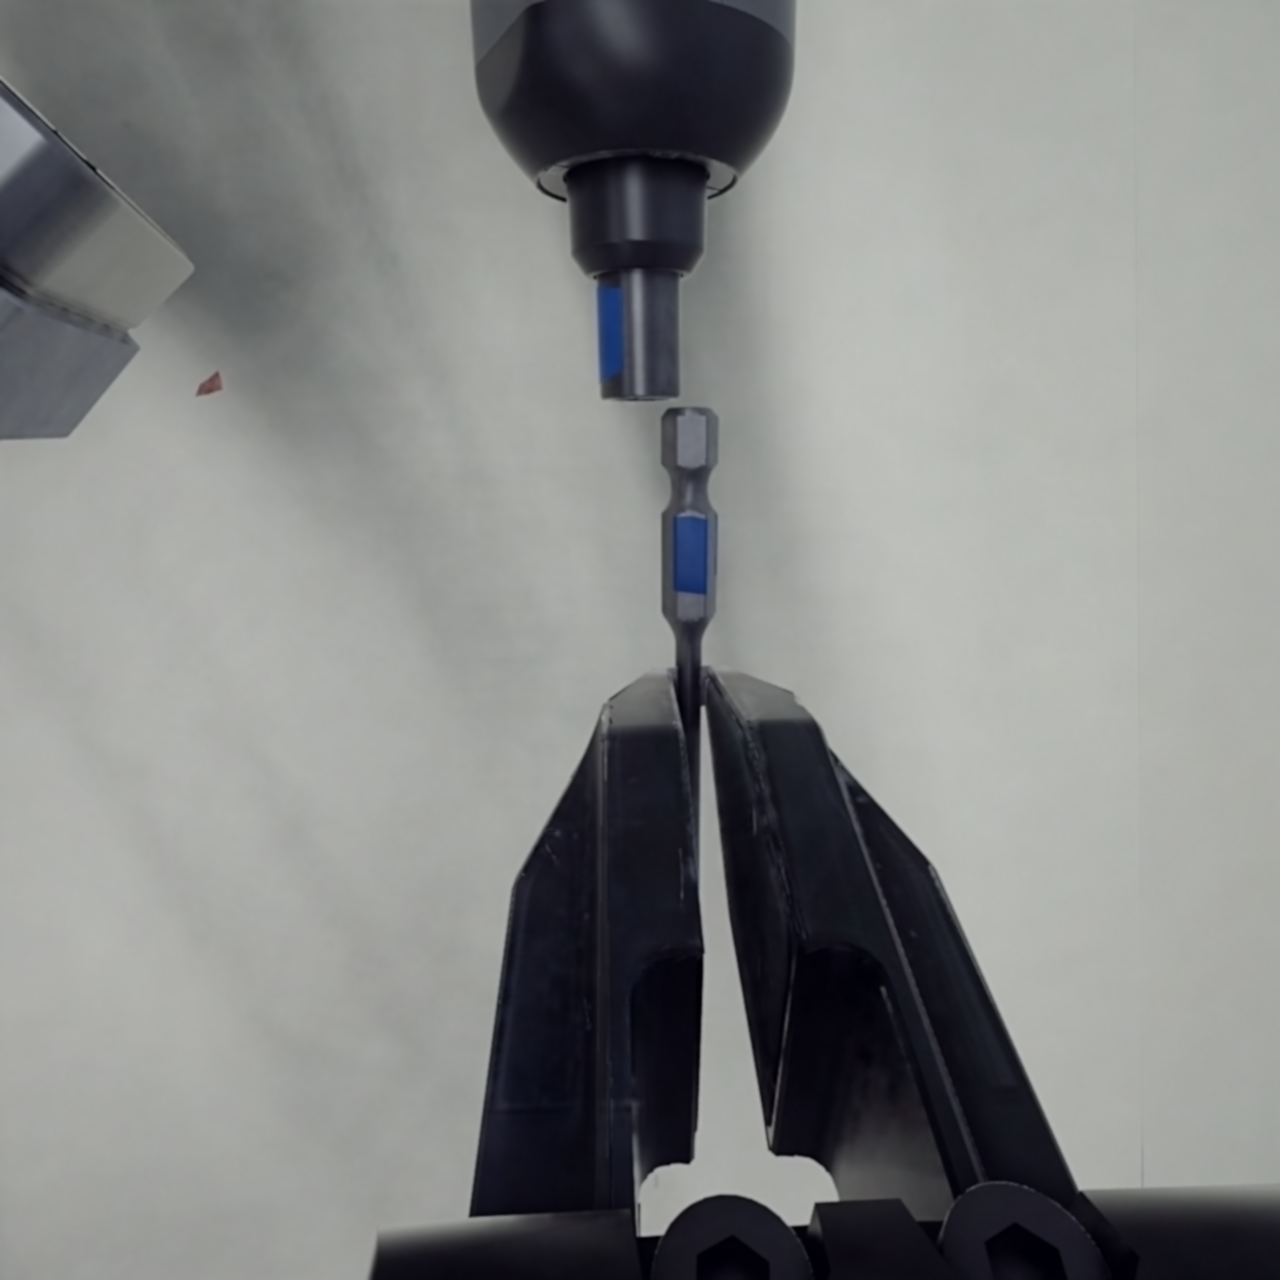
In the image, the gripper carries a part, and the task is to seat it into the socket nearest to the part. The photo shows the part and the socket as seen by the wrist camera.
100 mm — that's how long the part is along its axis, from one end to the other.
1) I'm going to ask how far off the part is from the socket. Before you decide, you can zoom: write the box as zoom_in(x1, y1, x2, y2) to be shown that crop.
zoom_in(540, 320, 850, 630)
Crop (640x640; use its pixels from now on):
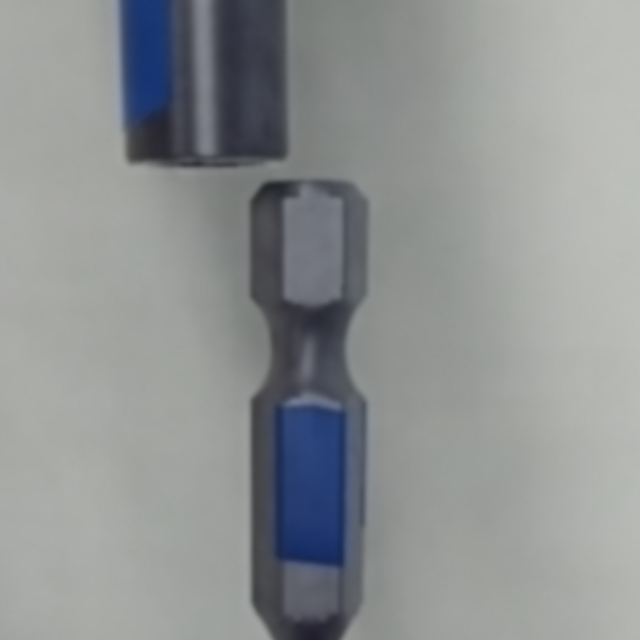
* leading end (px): (309, 181)
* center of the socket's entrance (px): (207, 164)
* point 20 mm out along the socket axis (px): (213, 489)
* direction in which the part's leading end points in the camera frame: [-0.01, -0.97, -0.24]
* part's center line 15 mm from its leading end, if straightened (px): (309, 435)
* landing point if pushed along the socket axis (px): (308, 161)
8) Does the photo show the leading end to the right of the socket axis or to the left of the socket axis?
right
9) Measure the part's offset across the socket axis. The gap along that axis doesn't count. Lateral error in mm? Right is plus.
6.1 mm
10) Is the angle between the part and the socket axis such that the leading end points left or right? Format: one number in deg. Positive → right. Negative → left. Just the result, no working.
0
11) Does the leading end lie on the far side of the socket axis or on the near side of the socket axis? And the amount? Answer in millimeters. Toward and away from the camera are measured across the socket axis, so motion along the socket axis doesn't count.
Can't tell exactly from this view: probably between 10.0 mm to the near side and 4.0 mm to the far side. I'd look again from closer, or from another side.
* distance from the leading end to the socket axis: 7.2 mm
